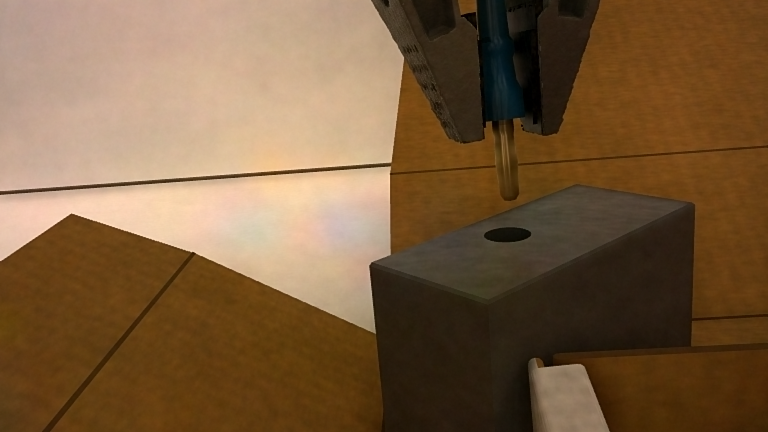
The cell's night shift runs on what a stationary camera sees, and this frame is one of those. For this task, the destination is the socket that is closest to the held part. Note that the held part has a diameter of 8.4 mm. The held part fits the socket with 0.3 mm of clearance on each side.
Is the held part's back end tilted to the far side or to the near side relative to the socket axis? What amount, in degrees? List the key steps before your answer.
If it were straight, the held part would be seen about 74° from end-on
It's seen about 83° from end-on
Its back end leans 83 - 74 = 9° to the far side, so its bottom points to the near side
Answer: far side, 9 degrees

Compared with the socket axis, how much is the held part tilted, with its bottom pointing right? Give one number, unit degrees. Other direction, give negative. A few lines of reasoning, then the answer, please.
Bottom at (510, 200)
30 mm back along its center line: (494, 38)
If it were straight, that would be at (503, 37)
The difference has a component of 9.5 px left
At about 5.65 px/mm, that's 9.5 / 5.65 = 1.7 mm
Its back end leans asin(1.7 / 30) = 3° that way, so its bottom points right
Answer: 3

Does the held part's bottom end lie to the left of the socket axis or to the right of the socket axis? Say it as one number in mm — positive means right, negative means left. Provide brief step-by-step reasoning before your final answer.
Bottom at (510, 200), socket at (507, 234)
Gap along the axis ≈ 7.2 mm
Pushed straight in, it lands at (511, 237)
Its miss has a component of 4.3 px right
Scale that way ≈ 5.31 px/mm
Offset = 4.3 / 5.31 = 0.8 mm
Answer: 0.8

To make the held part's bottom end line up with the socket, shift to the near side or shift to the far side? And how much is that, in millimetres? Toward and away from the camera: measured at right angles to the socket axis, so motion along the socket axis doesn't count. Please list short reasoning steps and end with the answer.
Bottom at (510, 200), socket at (507, 234)
Gap along the axis ≈ 7.2 mm
Pushed straight in, it lands at (511, 237)
Its miss has a component of 2.8 px to the near side
Scale that way ≈ 1.69 px/mm
Offset = 2.8 / 1.69 = 1.7 mm
Answer: far side, 1.7 mm

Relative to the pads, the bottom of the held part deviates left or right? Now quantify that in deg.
left, 3 degrees
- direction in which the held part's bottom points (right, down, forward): [0.12, 0.99, 0.12]
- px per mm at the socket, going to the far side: 1.7
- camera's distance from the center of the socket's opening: 15.2 cm
